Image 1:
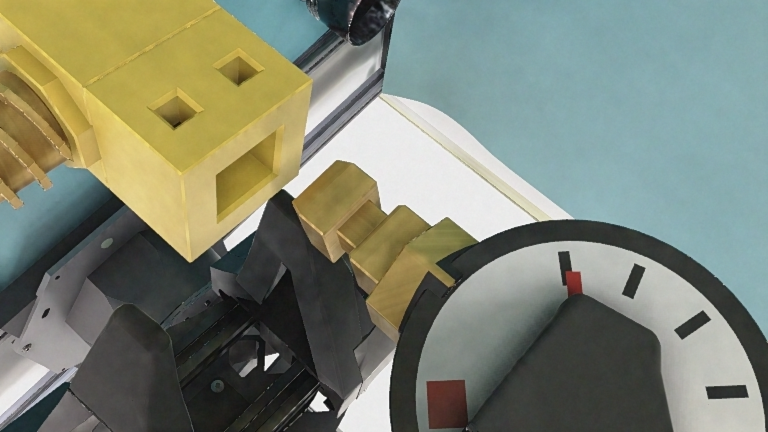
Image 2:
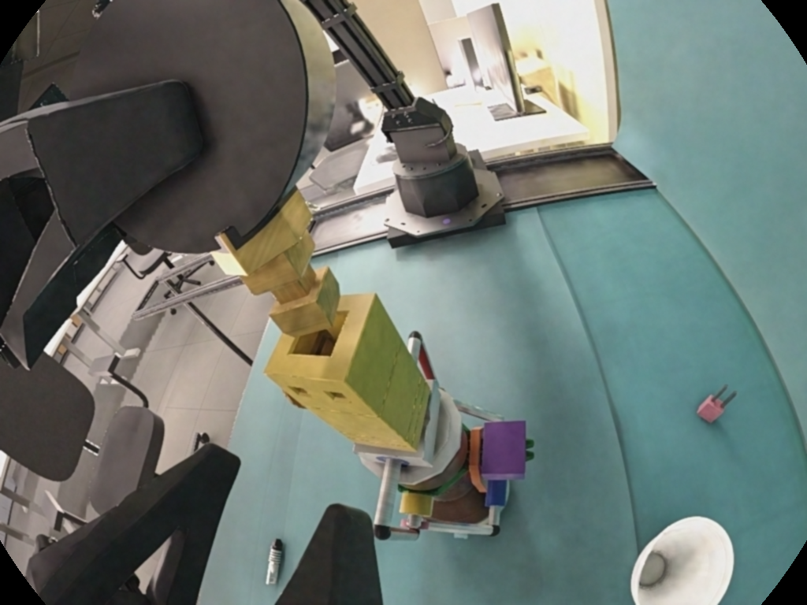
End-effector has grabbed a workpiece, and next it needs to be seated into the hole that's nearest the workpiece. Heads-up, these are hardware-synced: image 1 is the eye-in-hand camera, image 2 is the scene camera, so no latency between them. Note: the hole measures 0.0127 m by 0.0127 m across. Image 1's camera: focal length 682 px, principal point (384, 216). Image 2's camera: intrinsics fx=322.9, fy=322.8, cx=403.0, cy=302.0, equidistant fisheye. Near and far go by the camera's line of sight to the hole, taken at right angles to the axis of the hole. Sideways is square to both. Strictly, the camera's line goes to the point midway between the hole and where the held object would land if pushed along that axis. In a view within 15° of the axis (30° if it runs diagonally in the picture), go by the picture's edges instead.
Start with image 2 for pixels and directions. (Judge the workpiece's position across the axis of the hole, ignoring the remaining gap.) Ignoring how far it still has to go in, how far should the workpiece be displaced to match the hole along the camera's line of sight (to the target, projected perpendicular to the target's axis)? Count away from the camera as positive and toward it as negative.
+7 mm
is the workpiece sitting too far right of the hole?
yes
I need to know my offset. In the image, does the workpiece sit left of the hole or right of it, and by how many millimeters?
Right of it, 2 mm
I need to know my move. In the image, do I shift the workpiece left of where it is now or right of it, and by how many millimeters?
Left of it, 2 mm
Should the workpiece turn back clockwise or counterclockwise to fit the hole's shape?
clockwise
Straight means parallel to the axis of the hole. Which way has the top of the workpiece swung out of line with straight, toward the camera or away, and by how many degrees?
Away from the camera, 7°
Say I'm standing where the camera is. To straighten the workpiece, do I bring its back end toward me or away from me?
Toward
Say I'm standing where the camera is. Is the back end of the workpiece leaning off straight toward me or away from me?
Away
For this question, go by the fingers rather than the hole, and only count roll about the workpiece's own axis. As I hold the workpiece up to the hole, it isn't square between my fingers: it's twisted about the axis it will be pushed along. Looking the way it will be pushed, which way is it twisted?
Counterclockwise
